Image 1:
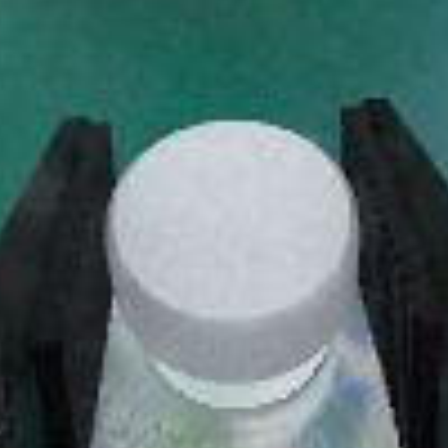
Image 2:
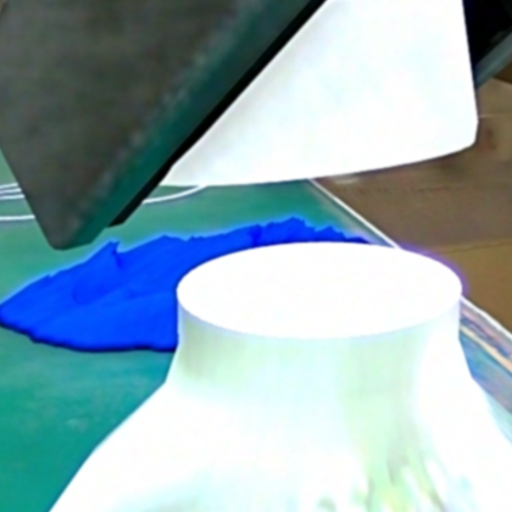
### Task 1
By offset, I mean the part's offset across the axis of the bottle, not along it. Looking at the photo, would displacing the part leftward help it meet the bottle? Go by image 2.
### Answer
No

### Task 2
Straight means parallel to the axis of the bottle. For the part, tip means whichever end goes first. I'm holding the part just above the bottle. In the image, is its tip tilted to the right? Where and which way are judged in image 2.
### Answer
Yes

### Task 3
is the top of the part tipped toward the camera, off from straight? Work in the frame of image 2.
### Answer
no

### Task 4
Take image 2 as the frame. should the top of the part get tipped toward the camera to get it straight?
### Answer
yes

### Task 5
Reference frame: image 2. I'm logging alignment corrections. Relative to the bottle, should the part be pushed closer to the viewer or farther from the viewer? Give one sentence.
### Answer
It should be pushed closer to the viewer.

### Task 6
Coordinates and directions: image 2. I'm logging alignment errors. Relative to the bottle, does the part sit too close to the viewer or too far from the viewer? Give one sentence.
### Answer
It sits too far from the viewer.
